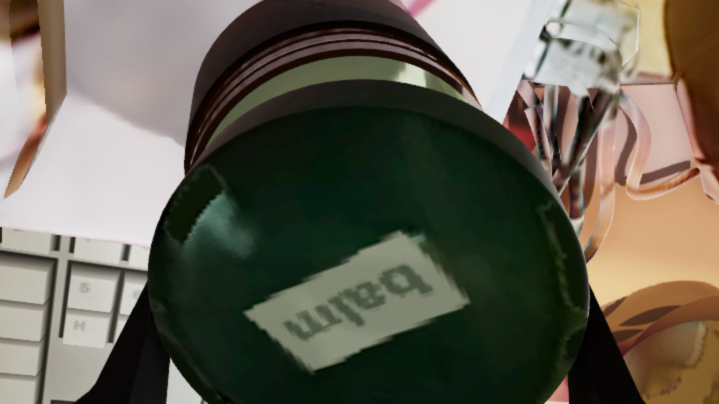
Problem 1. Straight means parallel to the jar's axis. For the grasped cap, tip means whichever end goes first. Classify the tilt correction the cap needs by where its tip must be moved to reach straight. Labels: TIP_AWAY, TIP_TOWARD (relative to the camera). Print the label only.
TIP_TOWARD
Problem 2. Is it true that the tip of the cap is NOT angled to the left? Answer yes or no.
yes
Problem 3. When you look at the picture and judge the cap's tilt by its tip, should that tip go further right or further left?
The tip should go further left.
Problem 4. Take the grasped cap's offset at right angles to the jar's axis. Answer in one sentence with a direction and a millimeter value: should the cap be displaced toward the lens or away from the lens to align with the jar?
It should be displaced 3.4 mm toward the lens.
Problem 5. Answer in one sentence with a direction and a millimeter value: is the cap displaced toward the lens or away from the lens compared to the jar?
It is displaced 3.4 mm away from the lens.
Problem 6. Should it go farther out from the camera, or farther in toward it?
Farther in toward the camera, 3.4 mm.
